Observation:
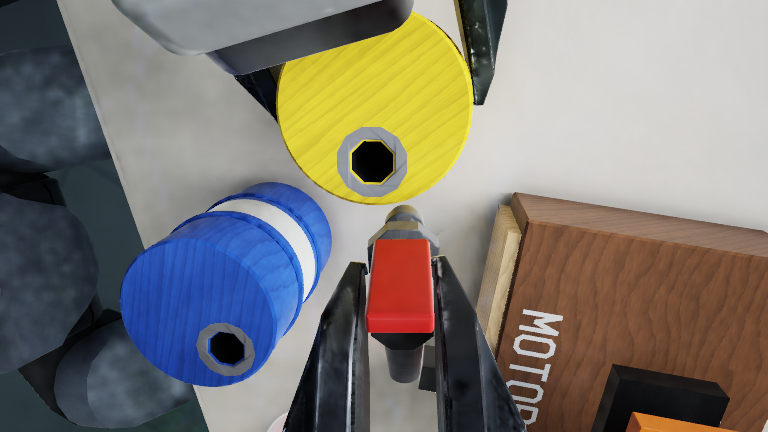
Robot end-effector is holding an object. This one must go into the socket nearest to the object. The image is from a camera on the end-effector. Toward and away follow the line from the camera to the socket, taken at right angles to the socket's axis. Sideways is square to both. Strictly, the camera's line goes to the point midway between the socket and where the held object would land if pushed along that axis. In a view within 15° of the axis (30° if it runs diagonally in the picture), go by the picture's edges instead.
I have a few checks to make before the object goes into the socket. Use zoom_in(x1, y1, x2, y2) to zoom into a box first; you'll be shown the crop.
zoom_in(290, 90, 550, 350)
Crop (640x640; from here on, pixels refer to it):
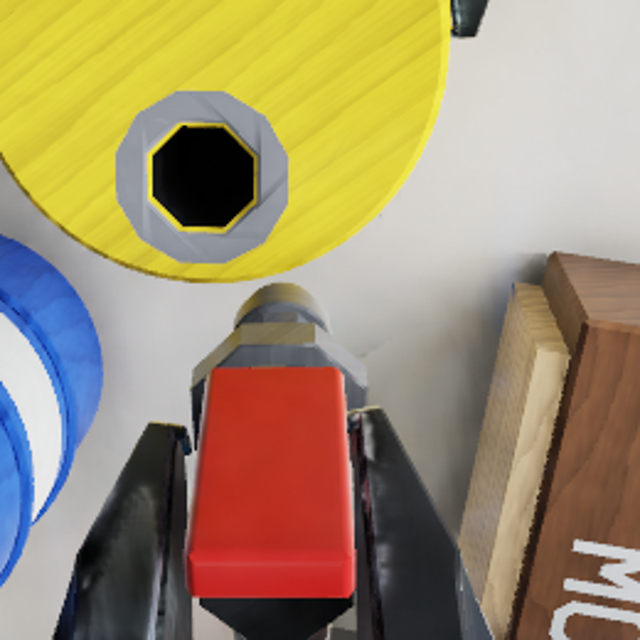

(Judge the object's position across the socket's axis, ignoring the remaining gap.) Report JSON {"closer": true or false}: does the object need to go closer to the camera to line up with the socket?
{"closer": true}

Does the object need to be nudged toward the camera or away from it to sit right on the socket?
Toward it

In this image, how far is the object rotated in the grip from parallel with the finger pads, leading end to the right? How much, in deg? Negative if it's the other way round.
0

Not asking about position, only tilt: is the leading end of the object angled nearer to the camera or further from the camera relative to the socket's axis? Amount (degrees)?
8° nearer

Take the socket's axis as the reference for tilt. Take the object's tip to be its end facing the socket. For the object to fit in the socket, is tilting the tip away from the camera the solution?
Yes

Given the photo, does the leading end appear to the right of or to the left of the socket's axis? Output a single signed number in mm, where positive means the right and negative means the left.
+16.5

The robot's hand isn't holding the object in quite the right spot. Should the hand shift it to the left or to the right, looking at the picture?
It should shift it to the left.

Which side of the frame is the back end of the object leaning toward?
Right
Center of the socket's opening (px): (201,179)
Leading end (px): (282,314)
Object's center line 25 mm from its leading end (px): (279,426)
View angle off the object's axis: 29°
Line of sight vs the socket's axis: 14°

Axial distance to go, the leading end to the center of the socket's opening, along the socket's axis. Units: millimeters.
Can't tell exactly when looking along the axis: roughly 0 to 8 mm. A look from the side would settle it.
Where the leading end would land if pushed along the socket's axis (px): (284,305)
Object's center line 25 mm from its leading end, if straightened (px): (261,384)
